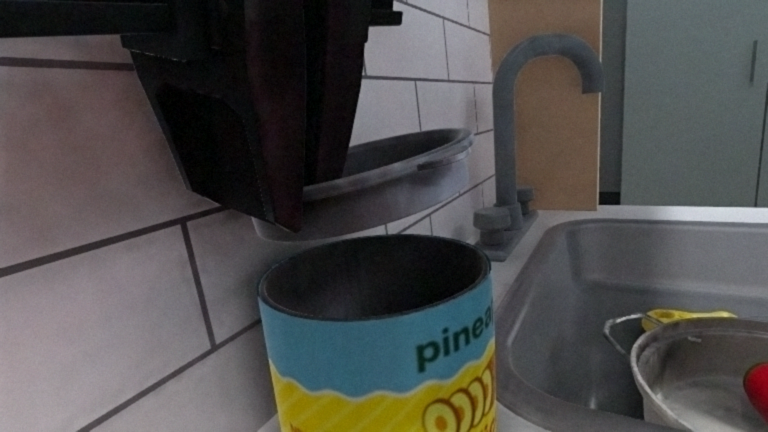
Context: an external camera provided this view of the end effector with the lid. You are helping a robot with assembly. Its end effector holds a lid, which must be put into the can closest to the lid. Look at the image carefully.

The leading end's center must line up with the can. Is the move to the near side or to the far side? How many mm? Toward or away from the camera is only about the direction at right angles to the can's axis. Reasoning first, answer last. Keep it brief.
Leading end at [362, 199], can at [373, 266]
Gap along the axis ≈ 18.8 mm
Pushed straight in, it lands at [369, 263]
Its miss has a component of 3.5 px to the far side
Scale that way ≈ 1.19 px/mm
Offset = 3.5 / 1.19 = 2.9 mm
Answer: 2.9 mm to the near side

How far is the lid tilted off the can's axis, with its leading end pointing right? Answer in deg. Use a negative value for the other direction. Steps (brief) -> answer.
Leading end at [362, 199]
10 mm back along its center line: [353, 165]
If it were straight, that would be at [358, 164]
The difference has a component of 5.4 px left
At about 3.68 px/mm, that's 5.4 / 3.68 = 1.5 mm
Its rear end leans asin(1.5 / 10) = 9° that way, so its leading end points right
Answer: 9

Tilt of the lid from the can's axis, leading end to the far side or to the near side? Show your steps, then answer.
If it were straight, the lid would be seen about 79° from end-on
It's seen about 77° from end-on
Its rear end leans 79 - 77 = 2° to the near side, so its leading end points to the far side
Answer: Far side

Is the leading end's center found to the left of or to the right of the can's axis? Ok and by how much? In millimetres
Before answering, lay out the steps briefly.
Leading end at [362, 199], can at [373, 266]
Gap along the axis ≈ 18.8 mm
Pushed straight in, it lands at [369, 263]
Its miss has a component of 3.6 px left
Scale that way ≈ 3.51 px/mm
Offset = 3.6 / 3.51 = 1.0 mm
Answer: 1.0 mm left

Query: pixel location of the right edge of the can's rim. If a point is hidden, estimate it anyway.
[479, 254]

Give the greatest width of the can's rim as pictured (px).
219

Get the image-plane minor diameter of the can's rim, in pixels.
78

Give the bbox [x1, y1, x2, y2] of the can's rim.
[265, 235, 482, 317]

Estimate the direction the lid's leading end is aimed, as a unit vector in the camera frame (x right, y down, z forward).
[0.24, 0.93, 0.27]

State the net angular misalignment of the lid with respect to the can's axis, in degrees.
9
